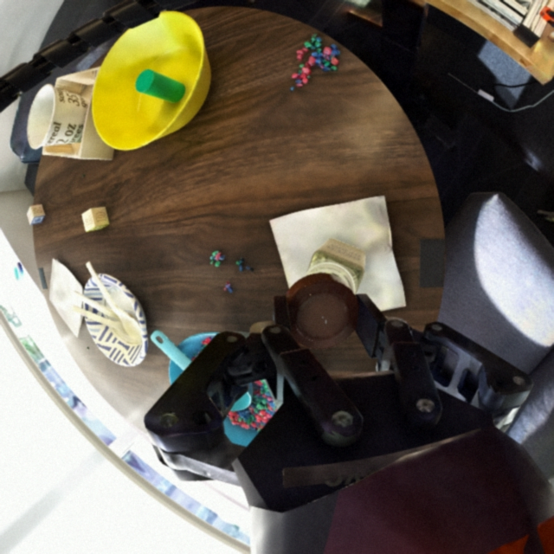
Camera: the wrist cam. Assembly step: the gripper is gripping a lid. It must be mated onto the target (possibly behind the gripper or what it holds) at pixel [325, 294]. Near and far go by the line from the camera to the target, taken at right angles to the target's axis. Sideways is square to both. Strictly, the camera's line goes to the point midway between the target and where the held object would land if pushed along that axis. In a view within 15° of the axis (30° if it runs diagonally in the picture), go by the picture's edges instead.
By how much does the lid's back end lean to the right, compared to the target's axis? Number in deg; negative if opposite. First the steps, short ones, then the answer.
Leading end at (319, 308)
10 mm back along its center line: (322, 315)
If it were straight, that would be at (316, 314)
The difference has a component of 5.7 px to the right
At about 1.75 px/mm, that's 5.7 / 1.75 = 3.3 mm
Its back end leans asin(3.3 / 10) = 19° that way, so its leading end points to the left
Answer: 19
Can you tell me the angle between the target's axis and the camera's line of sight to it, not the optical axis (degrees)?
20
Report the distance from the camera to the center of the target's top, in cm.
19.7 cm
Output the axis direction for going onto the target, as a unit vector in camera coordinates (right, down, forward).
[0.31, -0.26, 0.91]
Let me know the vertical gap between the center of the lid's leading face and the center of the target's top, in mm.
25.9
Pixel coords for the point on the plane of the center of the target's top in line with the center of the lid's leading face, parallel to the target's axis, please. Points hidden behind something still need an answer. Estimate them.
(326, 294)
